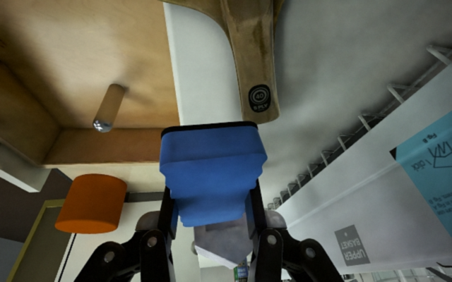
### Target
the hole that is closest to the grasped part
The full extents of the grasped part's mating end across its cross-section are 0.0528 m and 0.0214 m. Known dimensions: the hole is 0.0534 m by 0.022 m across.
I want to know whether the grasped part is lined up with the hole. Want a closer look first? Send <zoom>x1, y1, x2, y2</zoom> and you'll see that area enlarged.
<zoom>100, 100, 260, 260</zoom>
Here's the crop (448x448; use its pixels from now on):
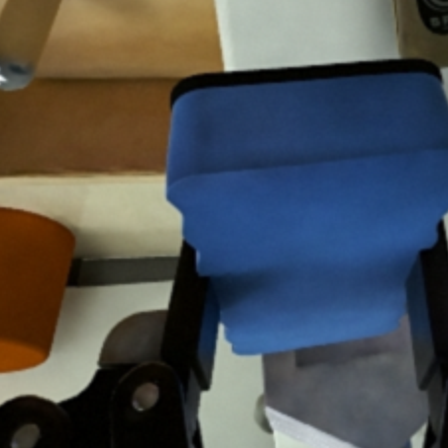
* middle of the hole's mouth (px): x=363, y=325
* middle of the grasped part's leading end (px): x=314, y=312
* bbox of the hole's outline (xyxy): [290, 287, 437, 367]
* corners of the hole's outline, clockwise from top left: x=290, y=306, x=423, y=287, x=437, y=345, x=296, y=367
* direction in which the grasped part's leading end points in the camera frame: [-0.06, 0.62, 0.78]
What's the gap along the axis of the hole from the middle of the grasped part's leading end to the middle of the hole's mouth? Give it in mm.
Can't tell exactly from this far: about 26 to 48 mm. A closer look would help.
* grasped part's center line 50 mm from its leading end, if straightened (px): x=319, y=253
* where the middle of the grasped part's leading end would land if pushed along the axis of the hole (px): x=313, y=336
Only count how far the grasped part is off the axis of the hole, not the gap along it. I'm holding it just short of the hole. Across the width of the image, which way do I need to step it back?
To the right.
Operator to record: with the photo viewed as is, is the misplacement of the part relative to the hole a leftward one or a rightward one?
Leftward
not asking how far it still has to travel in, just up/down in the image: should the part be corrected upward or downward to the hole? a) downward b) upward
b
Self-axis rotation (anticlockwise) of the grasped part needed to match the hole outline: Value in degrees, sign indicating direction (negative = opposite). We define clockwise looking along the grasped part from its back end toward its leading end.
0
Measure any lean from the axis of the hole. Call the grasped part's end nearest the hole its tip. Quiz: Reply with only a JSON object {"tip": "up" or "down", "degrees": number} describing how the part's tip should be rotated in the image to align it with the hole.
{"tip": "up", "degrees": 2}
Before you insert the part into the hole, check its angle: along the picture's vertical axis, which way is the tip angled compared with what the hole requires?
Down
